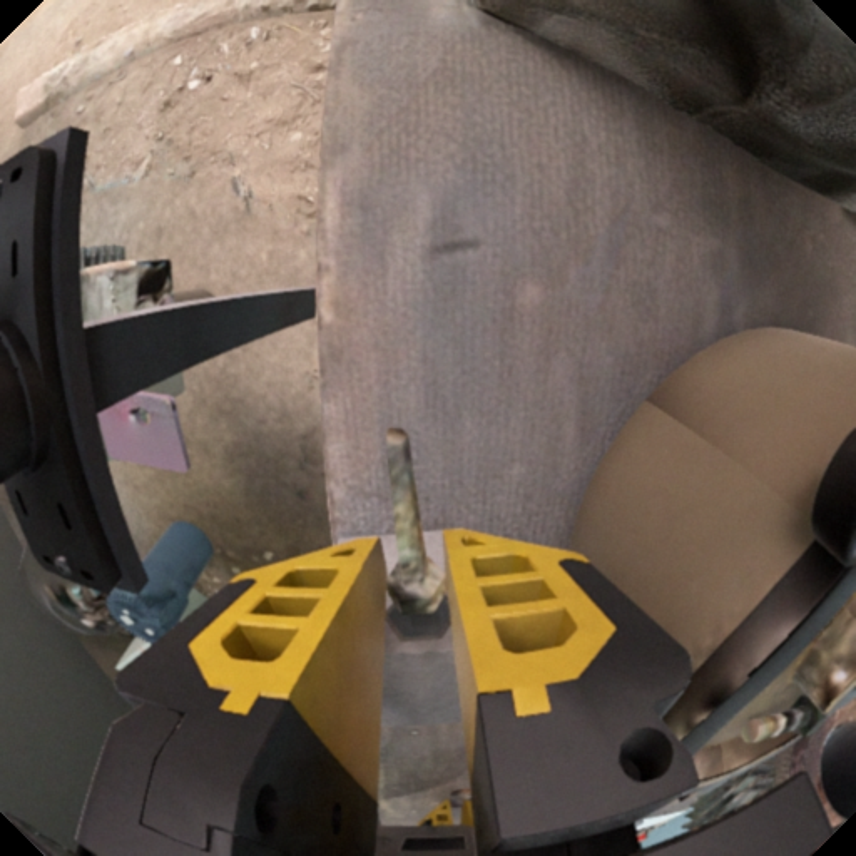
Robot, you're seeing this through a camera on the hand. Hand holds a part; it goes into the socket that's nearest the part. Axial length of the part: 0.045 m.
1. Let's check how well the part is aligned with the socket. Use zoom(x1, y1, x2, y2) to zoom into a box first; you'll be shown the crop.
zoom(240, 380, 680, 820)
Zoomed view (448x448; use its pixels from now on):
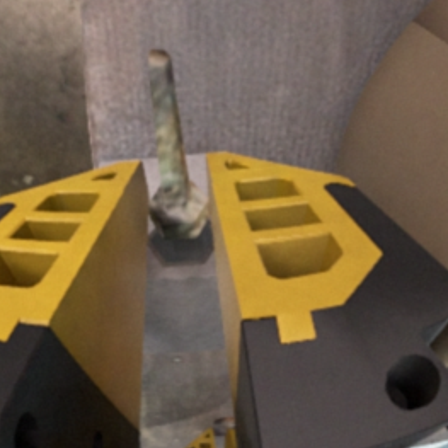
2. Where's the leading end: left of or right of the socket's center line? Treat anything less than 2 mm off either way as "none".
none
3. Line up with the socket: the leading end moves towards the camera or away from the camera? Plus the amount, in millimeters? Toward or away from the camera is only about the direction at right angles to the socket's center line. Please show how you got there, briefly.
Leading end at (180, 217), socket at (183, 238)
Gap along the axis ≈ 15.8 mm
Pushed straight in, it lands at (187, 256)
Its miss has a component of 18.6 px towards the camera
Scale that way ≈ 2.6 px/mm
Offset = 18.6 / 2.6 = 7.2 mm
So: 7.2 mm away
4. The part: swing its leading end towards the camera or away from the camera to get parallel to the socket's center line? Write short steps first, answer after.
Leading end at (180, 217)
30 mm back along its center line: (161, 125)
If it were straight, that would be at (163, 115)
The difference has a component of 8.4 px towards the camera
At about 2.47 px/mm, that's 8.4 / 2.47 = 3.4 mm
Its rear end leans asin(3.4 / 30) = 7° that way, so its leading end points away from the camera
So: towards
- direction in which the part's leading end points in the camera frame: [0.11, 0.88, 0.47]
